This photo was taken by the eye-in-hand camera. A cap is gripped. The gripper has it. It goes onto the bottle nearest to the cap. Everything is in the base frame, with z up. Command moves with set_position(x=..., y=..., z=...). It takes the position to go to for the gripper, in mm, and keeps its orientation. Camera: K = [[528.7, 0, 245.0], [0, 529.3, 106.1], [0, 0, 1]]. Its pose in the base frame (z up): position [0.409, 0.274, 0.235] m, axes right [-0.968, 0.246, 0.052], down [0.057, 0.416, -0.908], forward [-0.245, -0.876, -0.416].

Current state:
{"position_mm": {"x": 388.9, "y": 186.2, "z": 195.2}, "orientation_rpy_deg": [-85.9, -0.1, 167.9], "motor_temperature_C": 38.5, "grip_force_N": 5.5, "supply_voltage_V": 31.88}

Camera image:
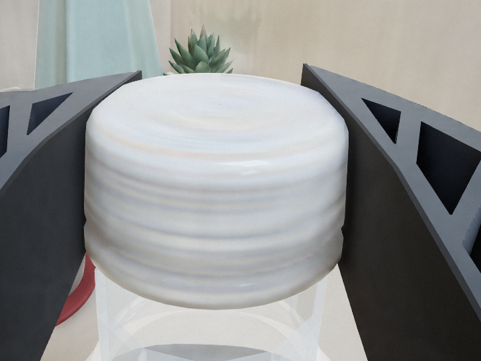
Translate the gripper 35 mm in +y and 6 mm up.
set_position(x=388.9, y=221.2, z=201.2)
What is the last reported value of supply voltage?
31.88 V
